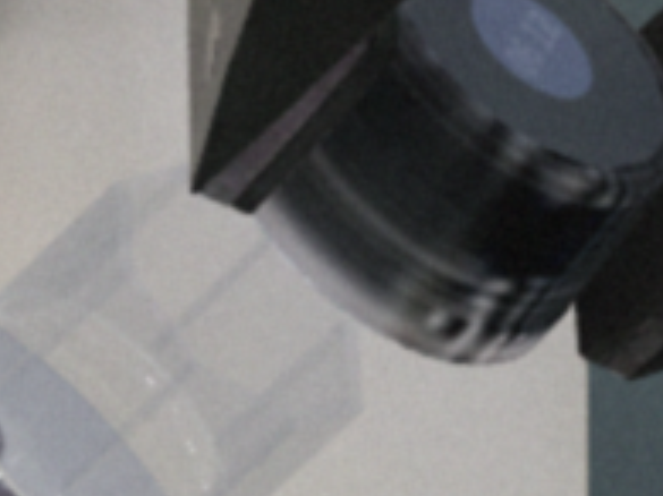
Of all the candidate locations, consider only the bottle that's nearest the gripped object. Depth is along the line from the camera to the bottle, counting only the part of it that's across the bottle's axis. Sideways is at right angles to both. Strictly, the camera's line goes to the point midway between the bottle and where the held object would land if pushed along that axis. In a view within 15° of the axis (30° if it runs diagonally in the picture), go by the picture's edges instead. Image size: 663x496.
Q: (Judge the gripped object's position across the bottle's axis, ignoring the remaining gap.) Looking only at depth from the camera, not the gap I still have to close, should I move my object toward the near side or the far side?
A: Toward the near side.

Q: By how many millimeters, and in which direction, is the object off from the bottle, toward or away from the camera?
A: 8.5 mm away from the camera

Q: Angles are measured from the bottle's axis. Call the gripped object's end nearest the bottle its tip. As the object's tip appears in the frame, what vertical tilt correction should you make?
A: Tip tilted up

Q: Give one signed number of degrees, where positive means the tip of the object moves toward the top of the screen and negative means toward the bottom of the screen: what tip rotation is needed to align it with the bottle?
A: 5
